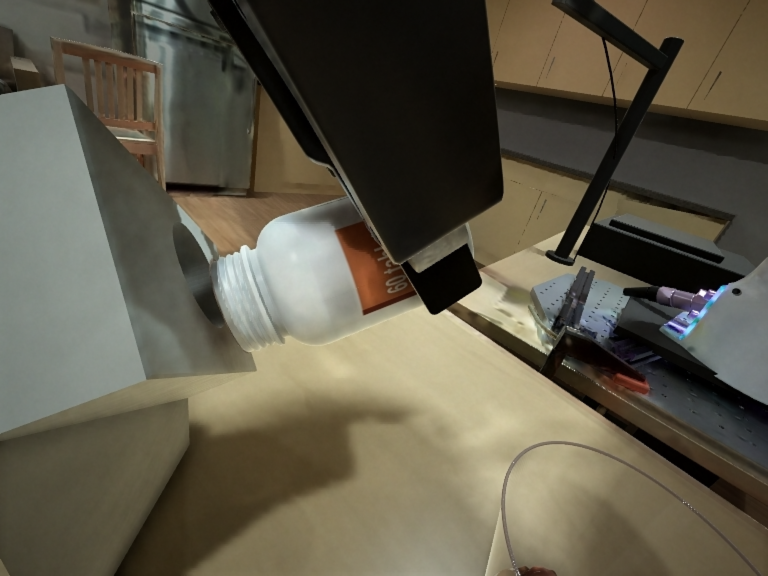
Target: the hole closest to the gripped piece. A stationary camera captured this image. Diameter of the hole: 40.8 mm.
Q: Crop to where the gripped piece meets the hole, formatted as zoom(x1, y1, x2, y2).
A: zoom(120, 110, 440, 430)
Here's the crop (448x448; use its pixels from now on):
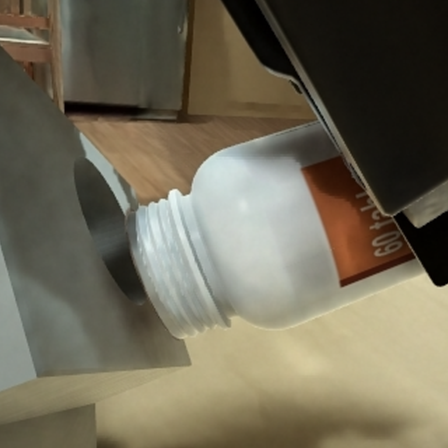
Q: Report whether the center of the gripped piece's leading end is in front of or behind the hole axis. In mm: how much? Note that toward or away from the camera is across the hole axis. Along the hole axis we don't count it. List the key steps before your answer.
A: Leading end at (156, 275), hole at (114, 231)
Gap along the axis ≈ 6.6 mm
Pushed straight in, it lands at (130, 284)
Its miss has a component of 5.1 px toward the viewer
Scale that way ≈ 0.97 px/mm
Offset = 5.1 / 0.97 = 5.3 mm
So: 5.3 mm in front
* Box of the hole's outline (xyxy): [73, 156, 146, 304]
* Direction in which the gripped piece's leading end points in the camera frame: [-0.91, 0.35, -0.22]
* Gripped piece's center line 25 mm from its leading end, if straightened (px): (250, 243)
